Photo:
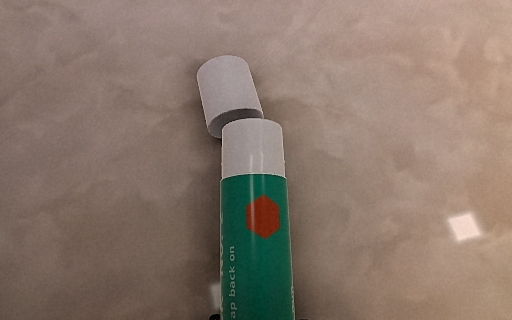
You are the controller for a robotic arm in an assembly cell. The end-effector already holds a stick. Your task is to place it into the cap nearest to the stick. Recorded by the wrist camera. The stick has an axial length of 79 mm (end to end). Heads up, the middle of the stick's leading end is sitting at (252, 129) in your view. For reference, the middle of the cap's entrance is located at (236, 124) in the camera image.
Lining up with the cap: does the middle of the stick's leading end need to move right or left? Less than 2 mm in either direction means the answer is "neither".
left
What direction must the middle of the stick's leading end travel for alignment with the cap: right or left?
left
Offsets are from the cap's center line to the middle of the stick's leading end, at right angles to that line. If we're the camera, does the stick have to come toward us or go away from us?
away from us
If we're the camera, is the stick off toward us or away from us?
toward us
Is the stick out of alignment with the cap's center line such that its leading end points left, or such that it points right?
right
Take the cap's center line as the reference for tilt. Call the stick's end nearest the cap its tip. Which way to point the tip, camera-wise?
Away from the camera.
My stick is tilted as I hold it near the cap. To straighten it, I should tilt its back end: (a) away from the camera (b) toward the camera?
b
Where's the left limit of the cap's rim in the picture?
(209, 131)
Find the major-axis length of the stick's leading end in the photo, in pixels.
60 px
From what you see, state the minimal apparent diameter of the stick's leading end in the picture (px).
22 px
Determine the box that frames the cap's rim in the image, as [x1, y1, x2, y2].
[209, 108, 262, 137]
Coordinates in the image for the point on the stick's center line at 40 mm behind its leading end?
(256, 270)
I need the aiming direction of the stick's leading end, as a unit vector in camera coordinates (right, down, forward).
[-0.03, -0.96, 0.29]
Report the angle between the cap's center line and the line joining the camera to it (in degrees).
61°
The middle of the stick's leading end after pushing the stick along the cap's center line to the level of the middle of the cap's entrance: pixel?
(244, 103)
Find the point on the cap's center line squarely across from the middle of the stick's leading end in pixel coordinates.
(242, 148)
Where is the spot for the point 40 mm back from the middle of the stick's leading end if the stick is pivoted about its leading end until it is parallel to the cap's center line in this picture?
(289, 264)
